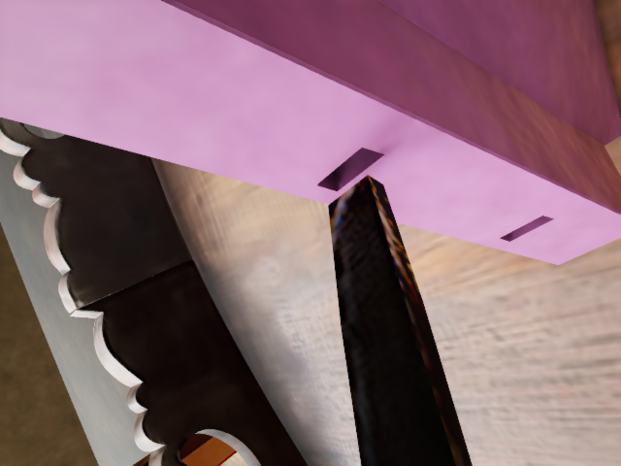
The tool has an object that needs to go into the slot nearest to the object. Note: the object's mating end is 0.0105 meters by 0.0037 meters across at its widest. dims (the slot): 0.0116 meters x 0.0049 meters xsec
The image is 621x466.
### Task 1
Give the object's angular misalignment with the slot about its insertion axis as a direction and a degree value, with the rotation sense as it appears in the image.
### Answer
clockwise 6 deg
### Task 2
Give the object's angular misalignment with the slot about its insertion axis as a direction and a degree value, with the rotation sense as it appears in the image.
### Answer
clockwise 6 deg
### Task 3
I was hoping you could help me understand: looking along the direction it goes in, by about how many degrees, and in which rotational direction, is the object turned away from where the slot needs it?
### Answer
6° clockwise
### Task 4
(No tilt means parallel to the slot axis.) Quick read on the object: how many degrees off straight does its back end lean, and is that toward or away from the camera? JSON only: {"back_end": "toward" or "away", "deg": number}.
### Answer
{"back_end": "toward", "deg": 13}
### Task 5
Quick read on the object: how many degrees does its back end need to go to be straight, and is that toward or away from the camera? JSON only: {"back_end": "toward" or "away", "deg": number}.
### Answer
{"back_end": "away", "deg": 13}
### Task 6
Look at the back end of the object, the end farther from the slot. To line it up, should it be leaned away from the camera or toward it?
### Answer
Away
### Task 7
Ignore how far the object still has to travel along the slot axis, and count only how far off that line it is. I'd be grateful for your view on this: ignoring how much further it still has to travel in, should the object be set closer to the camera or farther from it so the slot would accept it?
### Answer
closer
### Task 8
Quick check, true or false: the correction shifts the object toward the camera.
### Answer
True
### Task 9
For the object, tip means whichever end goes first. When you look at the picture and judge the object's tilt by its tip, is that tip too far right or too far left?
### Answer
The tip is too far right.
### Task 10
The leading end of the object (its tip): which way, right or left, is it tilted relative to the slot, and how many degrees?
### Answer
Right, 2°
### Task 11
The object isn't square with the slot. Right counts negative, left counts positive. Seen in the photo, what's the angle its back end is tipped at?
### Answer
2°
